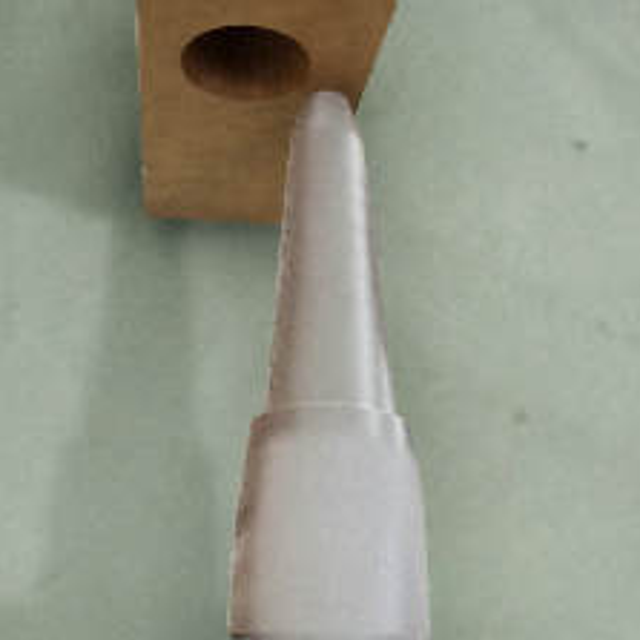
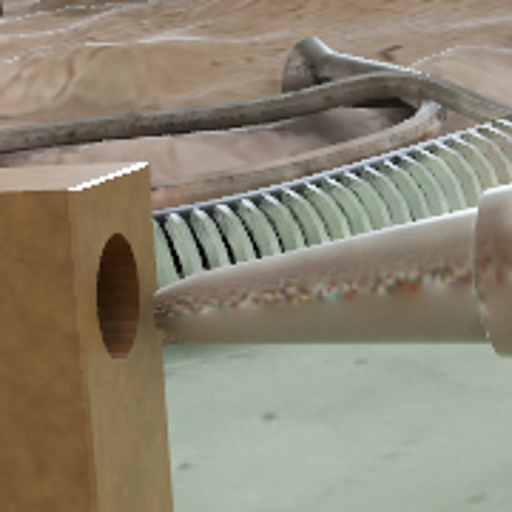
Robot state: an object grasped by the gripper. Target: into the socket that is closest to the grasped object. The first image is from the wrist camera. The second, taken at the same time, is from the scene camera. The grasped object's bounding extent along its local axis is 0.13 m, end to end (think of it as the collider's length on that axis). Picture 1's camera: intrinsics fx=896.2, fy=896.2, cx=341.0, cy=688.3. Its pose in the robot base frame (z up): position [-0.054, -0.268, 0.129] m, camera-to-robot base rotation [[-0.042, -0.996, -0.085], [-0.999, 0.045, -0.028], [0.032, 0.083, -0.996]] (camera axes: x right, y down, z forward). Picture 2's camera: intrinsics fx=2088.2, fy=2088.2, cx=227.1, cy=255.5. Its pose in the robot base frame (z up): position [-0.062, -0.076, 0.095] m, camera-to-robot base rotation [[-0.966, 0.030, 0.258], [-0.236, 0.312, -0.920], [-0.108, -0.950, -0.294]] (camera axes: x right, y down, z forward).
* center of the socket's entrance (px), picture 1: (246, 65)
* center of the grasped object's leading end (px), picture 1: (325, 105)
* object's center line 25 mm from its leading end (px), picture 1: (326, 334)
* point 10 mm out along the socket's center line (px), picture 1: (250, 167)
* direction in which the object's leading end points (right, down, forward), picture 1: [-0.01, -1.00, 0.02]
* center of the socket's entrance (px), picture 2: (118, 297)
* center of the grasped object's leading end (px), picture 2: (161, 313)
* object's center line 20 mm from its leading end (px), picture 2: (346, 290)
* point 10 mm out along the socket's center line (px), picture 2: (215, 295)
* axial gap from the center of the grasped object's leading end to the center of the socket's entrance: 1 mm
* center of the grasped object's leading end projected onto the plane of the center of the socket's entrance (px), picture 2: (147, 313)
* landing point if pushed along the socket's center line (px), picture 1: (325, 91)
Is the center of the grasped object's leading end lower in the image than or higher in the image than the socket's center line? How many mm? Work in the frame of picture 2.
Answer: 2 mm lower
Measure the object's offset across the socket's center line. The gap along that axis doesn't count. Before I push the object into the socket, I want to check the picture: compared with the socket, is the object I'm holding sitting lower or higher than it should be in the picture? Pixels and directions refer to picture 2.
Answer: lower
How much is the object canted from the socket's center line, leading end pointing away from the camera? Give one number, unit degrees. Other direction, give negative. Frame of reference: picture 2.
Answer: 4
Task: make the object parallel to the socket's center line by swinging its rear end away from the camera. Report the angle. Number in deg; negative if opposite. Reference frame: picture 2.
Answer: 4
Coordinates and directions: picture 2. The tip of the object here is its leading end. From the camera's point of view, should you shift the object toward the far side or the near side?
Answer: The near side
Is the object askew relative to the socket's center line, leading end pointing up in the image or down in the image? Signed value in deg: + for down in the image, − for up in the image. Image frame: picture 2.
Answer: 5
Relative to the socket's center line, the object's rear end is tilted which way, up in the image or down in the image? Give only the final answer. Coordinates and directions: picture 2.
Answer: up
